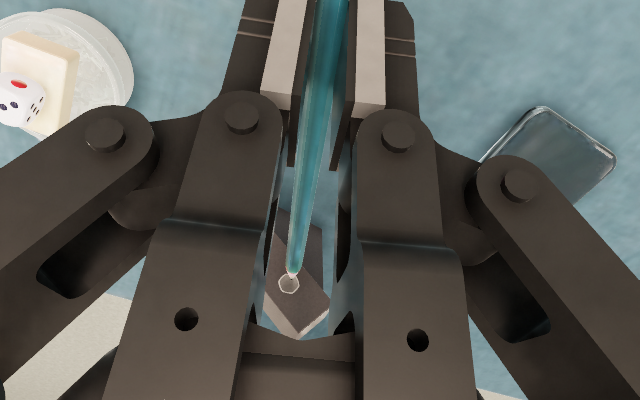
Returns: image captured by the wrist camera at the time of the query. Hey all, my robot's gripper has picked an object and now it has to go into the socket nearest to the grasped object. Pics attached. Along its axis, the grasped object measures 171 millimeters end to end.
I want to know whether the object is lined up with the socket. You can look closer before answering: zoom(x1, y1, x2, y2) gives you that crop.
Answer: zoom(240, 220, 340, 320)
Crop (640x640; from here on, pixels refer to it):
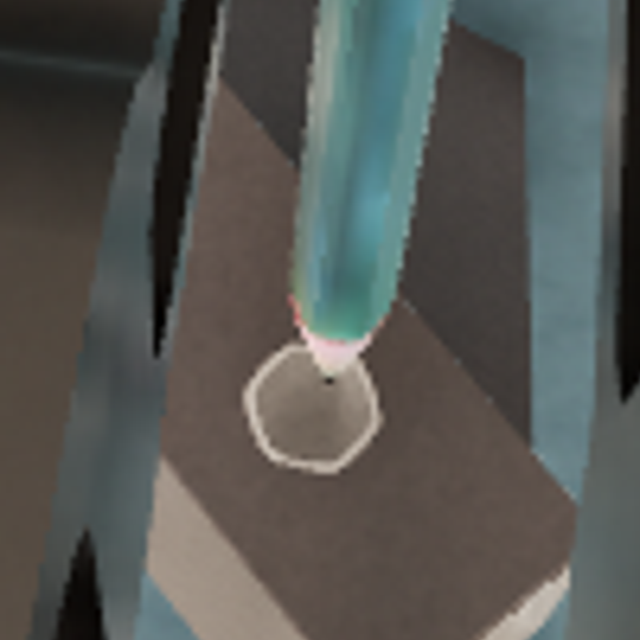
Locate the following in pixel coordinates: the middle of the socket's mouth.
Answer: (313, 406)
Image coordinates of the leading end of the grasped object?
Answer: (329, 381)
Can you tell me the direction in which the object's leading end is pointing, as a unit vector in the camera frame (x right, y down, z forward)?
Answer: [-0.11, 0.53, 0.84]
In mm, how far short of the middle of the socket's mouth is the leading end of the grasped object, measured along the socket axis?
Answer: 5.8 mm
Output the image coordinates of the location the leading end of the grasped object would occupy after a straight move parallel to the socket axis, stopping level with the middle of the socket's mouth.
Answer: (320, 405)
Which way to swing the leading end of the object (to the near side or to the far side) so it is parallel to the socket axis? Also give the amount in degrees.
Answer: Far side, 1 deg
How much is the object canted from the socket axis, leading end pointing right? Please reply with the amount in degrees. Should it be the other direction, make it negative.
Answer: 4
